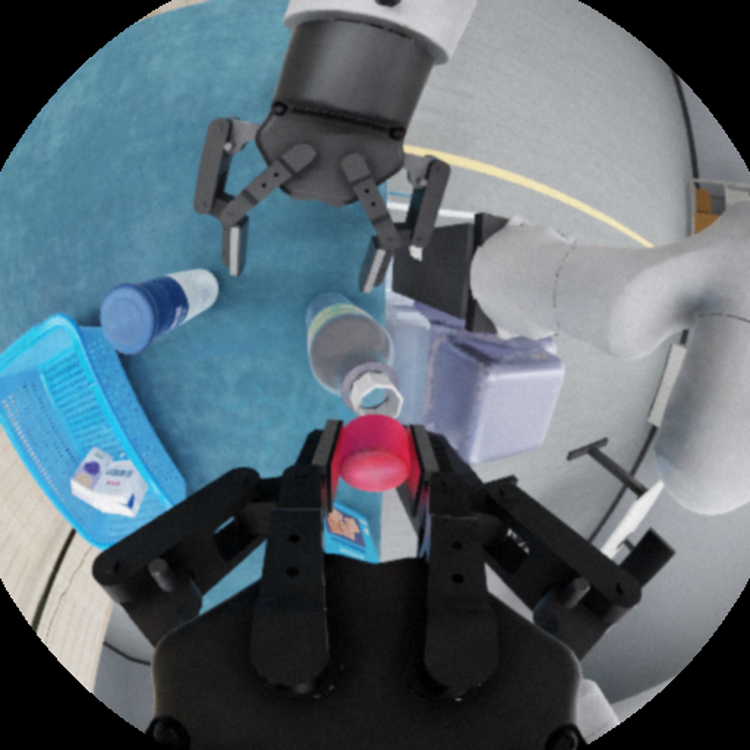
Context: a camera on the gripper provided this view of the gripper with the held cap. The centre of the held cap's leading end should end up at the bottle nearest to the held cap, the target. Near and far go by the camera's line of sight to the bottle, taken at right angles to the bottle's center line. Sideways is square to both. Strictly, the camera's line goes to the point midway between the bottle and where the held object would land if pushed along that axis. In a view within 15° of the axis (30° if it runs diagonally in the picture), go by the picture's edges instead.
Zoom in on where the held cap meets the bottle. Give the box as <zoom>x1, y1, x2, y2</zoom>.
<zoom>290, 380, 440, 530</zoom>
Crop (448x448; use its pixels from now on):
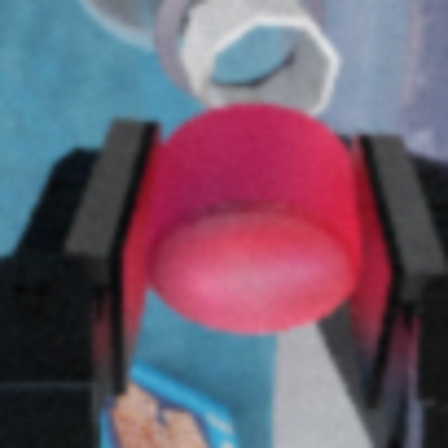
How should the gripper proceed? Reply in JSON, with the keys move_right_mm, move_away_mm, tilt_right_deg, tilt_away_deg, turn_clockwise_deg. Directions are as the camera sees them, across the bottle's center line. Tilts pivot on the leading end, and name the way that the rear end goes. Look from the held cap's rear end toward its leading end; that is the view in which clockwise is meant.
{"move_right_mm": 9.4, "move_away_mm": -3.5, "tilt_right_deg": 17, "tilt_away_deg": -3, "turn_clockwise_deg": 0}
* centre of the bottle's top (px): (270, 79)
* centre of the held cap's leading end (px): (253, 179)
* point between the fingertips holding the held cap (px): (253, 204)
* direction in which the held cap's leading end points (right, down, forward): [0.01, -0.53, 0.85]
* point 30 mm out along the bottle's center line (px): (327, 181)
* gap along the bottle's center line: 17.7 mm
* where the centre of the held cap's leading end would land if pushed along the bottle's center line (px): (227, 119)
